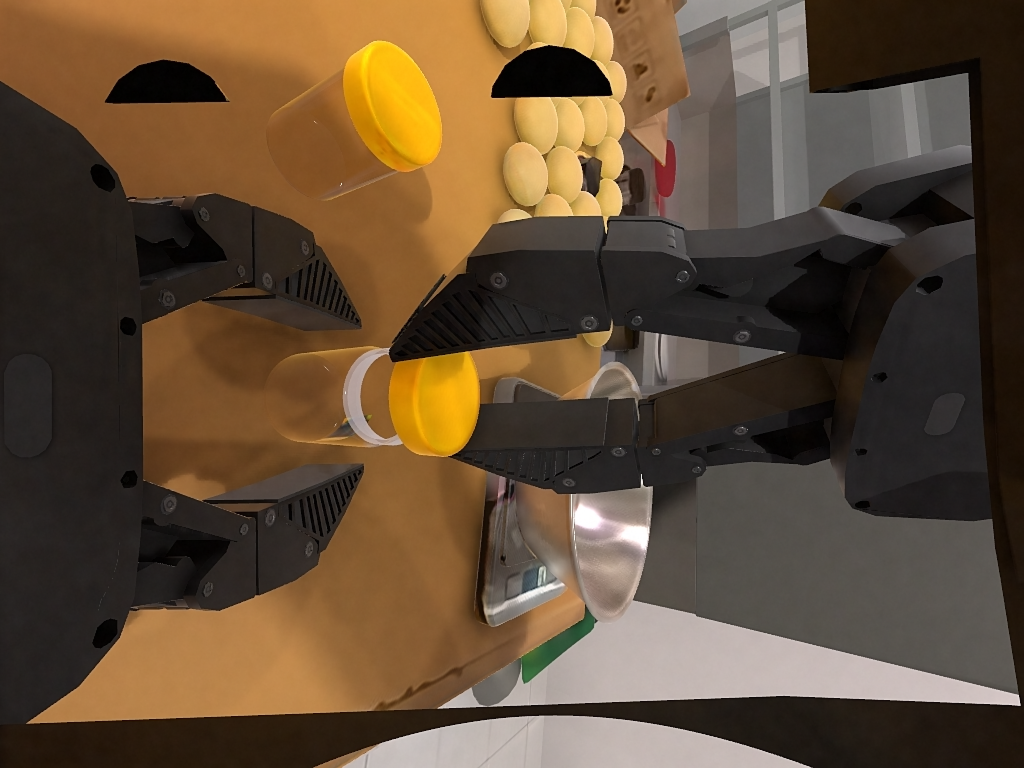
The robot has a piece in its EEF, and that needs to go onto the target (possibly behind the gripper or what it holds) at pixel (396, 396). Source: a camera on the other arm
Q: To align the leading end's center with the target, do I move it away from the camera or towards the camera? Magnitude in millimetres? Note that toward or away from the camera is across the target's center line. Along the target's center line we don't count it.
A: 2.3 mm towards

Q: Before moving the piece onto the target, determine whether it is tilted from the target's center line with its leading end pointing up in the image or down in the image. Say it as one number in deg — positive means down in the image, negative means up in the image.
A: -1

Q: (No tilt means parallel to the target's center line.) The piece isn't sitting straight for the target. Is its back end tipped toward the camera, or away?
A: Away

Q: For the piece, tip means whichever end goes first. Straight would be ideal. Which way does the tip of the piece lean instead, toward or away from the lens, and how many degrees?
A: Toward the lens, 6°
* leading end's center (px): (426, 396)
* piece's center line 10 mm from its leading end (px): (448, 396)
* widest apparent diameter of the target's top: 97 px
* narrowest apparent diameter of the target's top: 73 px
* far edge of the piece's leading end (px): (458, 395)
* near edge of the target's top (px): (355, 396)
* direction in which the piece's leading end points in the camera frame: [-0.90, 0.01, 0.43]
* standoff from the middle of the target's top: 14.0 mm
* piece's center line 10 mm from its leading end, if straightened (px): (446, 395)
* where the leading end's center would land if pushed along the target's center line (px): (400, 396)
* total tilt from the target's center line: 6 deg
